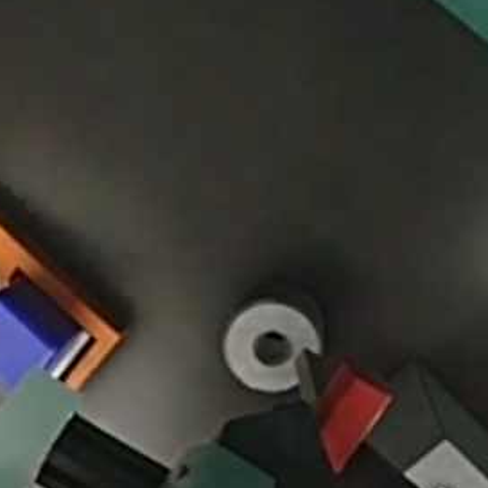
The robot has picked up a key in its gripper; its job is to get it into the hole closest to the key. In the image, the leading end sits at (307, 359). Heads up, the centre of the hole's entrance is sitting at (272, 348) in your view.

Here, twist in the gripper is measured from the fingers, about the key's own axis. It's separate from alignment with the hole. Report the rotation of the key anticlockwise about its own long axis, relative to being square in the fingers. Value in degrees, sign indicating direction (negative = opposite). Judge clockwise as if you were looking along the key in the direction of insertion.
4
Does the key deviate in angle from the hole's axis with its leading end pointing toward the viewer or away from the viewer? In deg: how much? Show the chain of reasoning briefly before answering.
If it were straight, the key would be seen about 23° from end-on
It's seen about 21° from end-on
Its rear end leans 23 - 21 = 2° toward the viewer, so its leading end points away from the viewer
Answer: 2° away
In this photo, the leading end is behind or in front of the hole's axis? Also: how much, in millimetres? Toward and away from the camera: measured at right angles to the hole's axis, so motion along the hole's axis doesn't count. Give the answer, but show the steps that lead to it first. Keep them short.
Leading end at (307, 359), hole at (272, 348)
Gap along the axis ≈ 18.5 mm
Pushed straight in, it lands at (307, 342)
Its miss has a component of 9.5 px toward the viewer
Scale that way ≈ 2.16 px/mm
Offset = 9.5 / 2.16 = 4.4 mm
Answer: 4.4 mm in front
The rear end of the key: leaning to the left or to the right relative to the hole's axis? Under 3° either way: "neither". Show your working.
Leading end at (307, 359)
50 mm back along its center line: (321, 413)
If it were straight, that would be at (305, 418)
The difference has a component of 15.7 px to the right
At about 3.09 px/mm, that's 15.7 / 3.09 = 5.1 mm
Its rear end leans asin(5.1 / 50) = 6° that way, so its leading end points to the left
Answer: Right
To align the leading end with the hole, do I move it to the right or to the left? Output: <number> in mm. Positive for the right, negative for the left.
-14.9
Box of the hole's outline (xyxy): [253, 330, 291, 365]
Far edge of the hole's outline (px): (270, 365)
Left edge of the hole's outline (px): (253, 346)
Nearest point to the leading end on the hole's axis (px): (269, 365)
